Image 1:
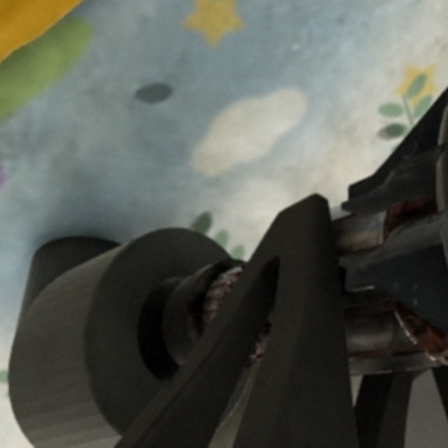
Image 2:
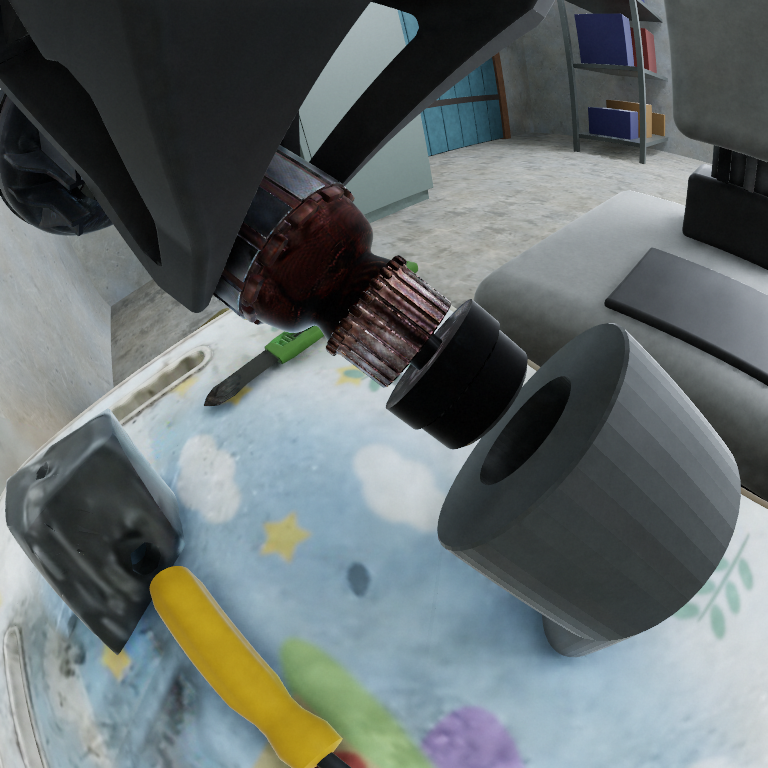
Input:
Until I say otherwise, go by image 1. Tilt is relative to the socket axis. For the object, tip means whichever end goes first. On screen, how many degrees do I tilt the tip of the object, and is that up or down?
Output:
3°, down

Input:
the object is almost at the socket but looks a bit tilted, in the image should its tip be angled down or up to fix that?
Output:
its tip should be angled down.

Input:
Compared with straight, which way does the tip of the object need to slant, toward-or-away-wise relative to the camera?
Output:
Toward the camera

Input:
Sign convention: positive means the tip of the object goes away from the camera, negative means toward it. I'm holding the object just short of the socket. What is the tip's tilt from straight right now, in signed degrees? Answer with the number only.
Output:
9
